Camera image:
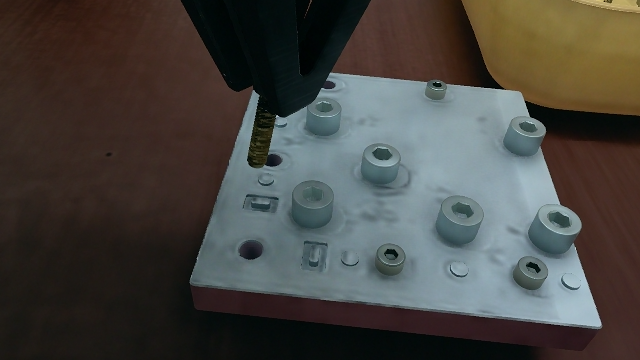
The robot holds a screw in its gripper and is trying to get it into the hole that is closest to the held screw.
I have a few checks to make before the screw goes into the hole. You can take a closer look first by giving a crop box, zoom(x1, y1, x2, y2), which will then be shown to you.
zoom(140, 110, 340, 310)
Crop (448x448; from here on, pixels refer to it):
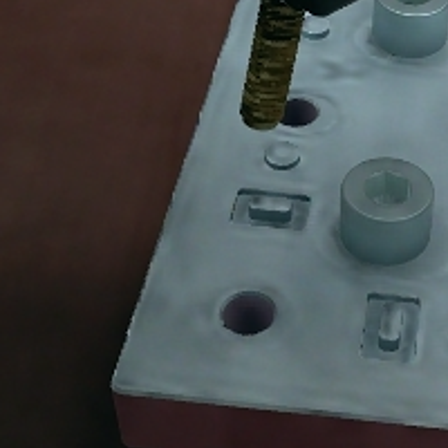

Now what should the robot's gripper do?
Swing the screw's upper end 11° left and 9° to the near side, pivoting on its bottom. Move the screw 2.2 mm left and 2.5 mm to the near side. Then push it straight in.

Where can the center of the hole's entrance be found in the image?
(248, 313)

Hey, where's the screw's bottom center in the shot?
(259, 123)

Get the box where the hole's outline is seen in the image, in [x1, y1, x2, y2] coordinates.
[222, 293, 274, 333]

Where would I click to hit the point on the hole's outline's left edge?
(221, 314)

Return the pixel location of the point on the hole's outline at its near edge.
(248, 333)

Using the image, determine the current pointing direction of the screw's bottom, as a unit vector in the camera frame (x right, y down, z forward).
[-0.23, 0.81, 0.53]

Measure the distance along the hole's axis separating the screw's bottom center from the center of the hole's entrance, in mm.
29.9 mm

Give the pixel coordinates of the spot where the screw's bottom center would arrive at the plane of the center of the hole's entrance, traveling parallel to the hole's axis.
(264, 297)
